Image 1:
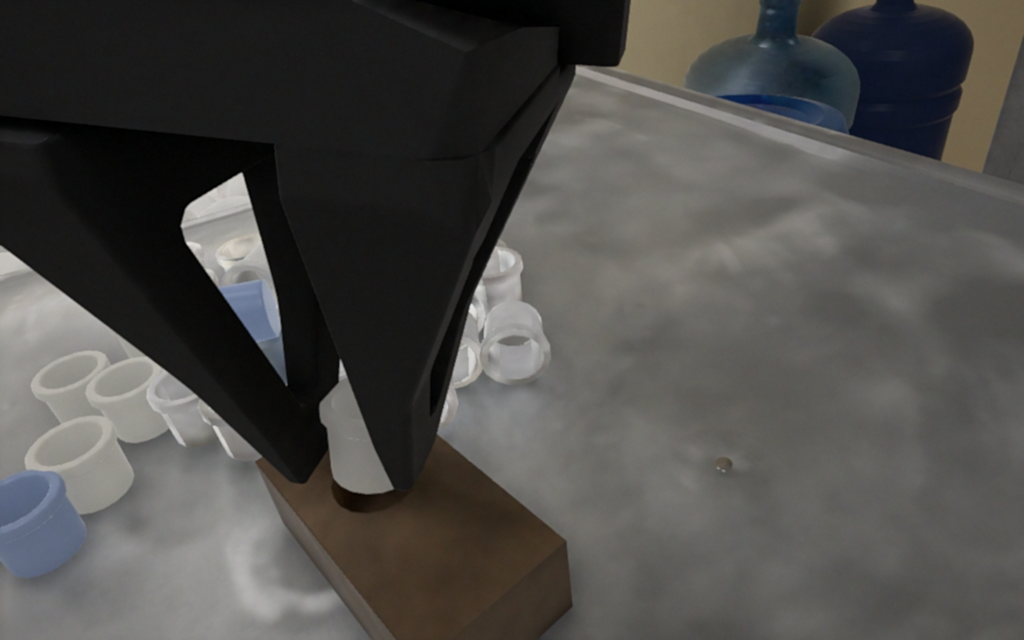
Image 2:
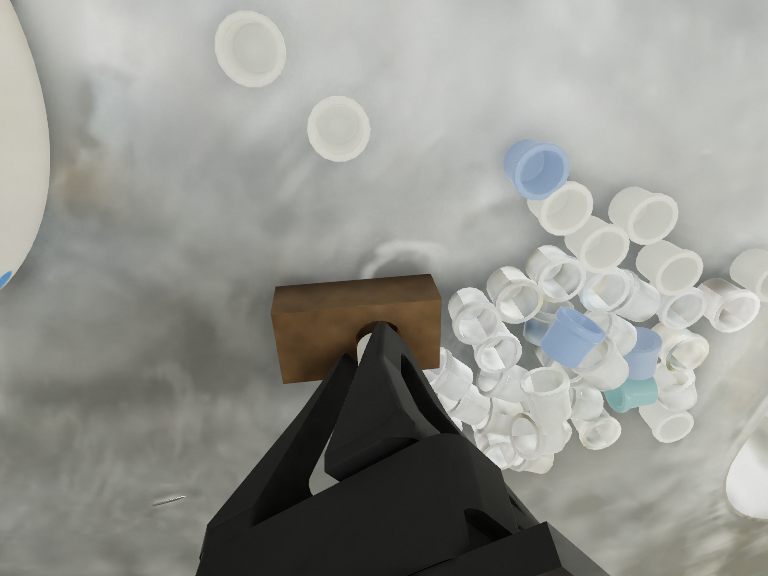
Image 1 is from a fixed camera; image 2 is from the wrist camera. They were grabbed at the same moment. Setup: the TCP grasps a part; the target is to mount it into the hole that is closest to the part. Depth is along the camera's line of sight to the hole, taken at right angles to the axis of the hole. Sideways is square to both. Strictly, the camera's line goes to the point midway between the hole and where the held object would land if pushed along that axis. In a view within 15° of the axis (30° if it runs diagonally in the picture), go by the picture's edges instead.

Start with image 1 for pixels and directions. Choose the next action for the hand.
Swing the part's tail end 12° left and 5° toward the camera, pivoting on its leading end. Then push it straight in.
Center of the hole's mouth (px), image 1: (375, 477)
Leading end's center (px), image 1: (374, 468)
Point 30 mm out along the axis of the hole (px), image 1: (338, 364)
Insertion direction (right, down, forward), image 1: [0.11, 0.82, 0.56]
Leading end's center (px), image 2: (378, 345)
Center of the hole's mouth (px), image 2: (378, 340)
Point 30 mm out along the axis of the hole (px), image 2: (388, 392)
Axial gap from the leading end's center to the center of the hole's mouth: 3 mm
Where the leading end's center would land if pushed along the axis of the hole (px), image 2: (377, 341)
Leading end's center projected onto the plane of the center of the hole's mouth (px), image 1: (377, 477)
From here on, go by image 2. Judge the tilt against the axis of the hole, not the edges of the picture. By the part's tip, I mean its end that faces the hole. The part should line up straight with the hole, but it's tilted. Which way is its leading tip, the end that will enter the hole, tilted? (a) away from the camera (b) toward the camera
b
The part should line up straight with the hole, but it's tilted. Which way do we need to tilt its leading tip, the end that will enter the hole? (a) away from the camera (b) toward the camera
a
